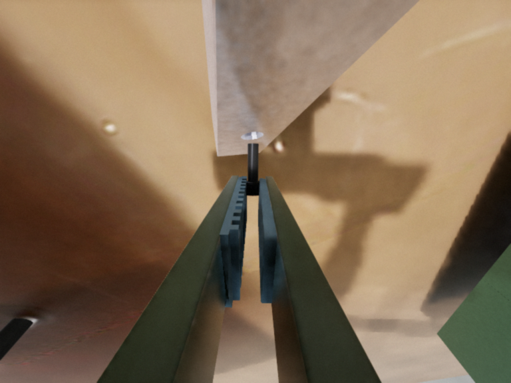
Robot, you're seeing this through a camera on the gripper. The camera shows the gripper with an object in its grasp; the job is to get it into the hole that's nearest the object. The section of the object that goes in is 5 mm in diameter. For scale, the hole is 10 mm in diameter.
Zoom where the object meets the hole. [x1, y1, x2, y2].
[200, 110, 300, 210]
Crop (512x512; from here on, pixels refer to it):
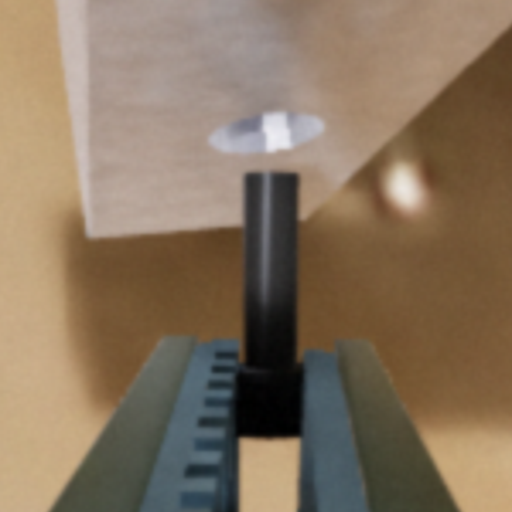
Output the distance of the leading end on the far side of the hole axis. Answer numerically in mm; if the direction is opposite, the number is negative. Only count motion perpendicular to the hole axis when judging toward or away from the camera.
2.6
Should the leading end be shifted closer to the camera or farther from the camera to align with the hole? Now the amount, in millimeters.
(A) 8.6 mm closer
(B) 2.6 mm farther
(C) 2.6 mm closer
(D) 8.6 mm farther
C
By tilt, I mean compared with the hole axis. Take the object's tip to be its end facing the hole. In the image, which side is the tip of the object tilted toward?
Right
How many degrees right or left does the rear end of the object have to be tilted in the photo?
8° right.
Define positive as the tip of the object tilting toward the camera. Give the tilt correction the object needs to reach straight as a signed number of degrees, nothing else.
-8
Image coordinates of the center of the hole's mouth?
(266, 134)
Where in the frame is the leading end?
(271, 174)
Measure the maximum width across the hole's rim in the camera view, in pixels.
116 px
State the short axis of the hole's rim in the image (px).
37 px
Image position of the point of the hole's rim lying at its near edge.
(263, 114)
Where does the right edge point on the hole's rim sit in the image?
(325, 126)
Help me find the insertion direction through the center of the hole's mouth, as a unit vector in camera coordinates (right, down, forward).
[-0.13, -0.99, -0.03]
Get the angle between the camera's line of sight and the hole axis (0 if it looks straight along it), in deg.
73°
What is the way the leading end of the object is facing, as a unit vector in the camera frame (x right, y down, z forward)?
[0.00, -0.99, -0.16]
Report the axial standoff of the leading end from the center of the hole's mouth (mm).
2.8 mm
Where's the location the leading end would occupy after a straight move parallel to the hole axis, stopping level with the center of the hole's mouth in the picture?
(267, 143)
